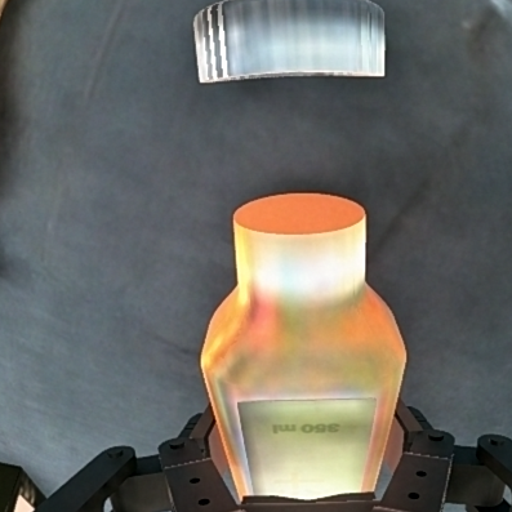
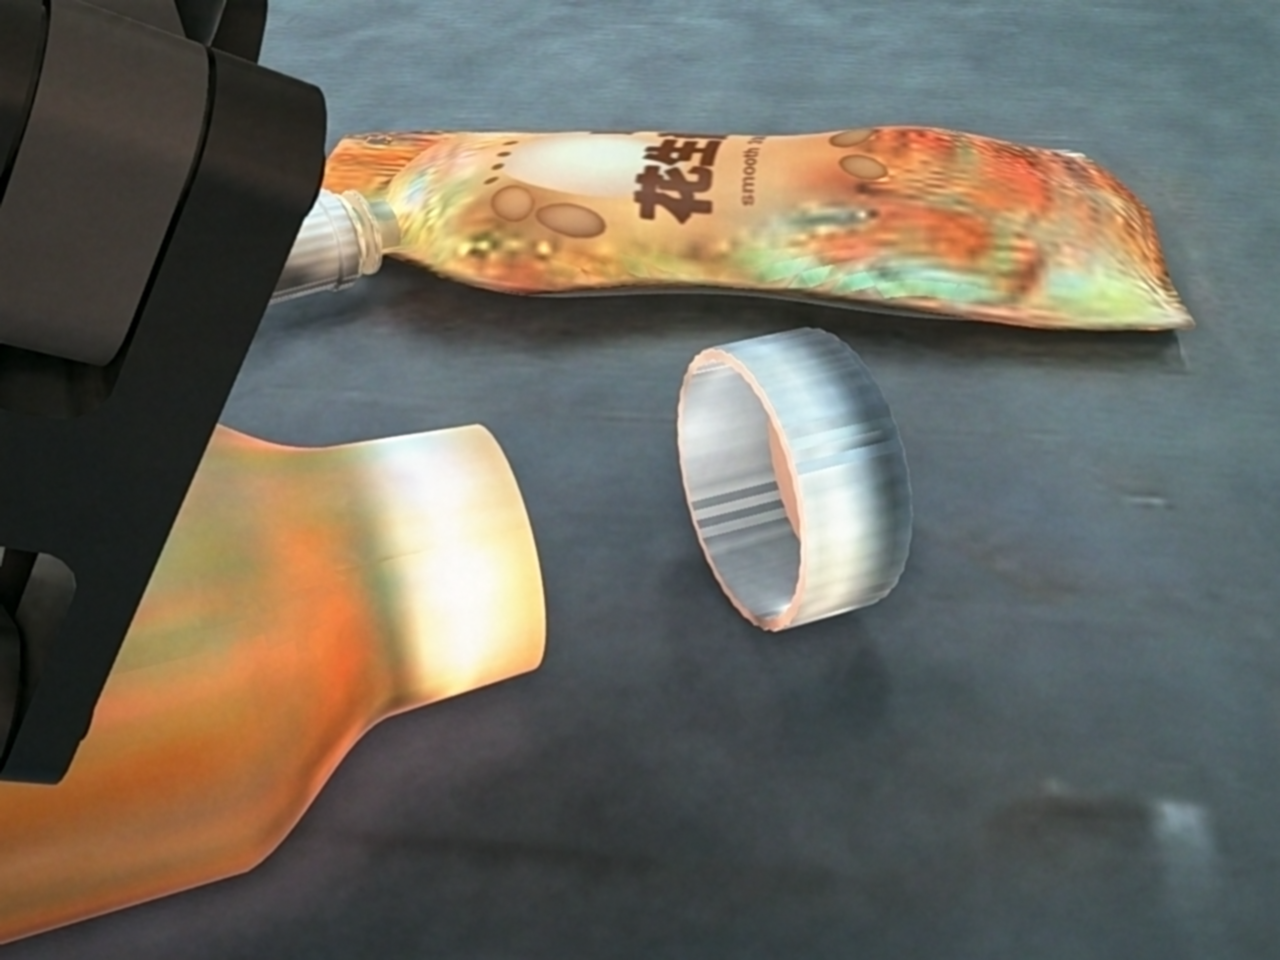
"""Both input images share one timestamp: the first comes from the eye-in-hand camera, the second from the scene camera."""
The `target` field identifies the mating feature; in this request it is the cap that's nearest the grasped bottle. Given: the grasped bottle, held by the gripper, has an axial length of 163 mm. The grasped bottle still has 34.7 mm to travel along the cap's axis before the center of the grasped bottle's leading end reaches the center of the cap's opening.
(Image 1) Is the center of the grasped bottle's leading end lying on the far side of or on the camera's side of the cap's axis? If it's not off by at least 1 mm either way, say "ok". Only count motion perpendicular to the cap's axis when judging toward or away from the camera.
ok
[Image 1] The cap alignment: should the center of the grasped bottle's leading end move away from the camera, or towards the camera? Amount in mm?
away, 0.6 mm
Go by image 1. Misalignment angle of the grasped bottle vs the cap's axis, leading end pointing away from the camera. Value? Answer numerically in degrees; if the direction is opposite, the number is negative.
+1
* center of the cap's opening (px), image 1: (292, 74)
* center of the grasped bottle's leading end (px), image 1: (299, 210)
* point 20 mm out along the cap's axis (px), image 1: (295, 154)
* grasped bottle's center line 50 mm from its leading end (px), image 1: (303, 359)
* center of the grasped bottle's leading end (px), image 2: (501, 547)
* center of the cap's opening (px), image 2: (737, 490)
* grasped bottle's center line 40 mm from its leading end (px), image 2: (191, 620)
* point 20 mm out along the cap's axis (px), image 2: (604, 523)
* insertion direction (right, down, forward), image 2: [0.92, -0.22, 0.33]
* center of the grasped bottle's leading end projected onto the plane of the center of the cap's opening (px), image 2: (738, 488)
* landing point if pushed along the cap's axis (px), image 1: (293, 74)
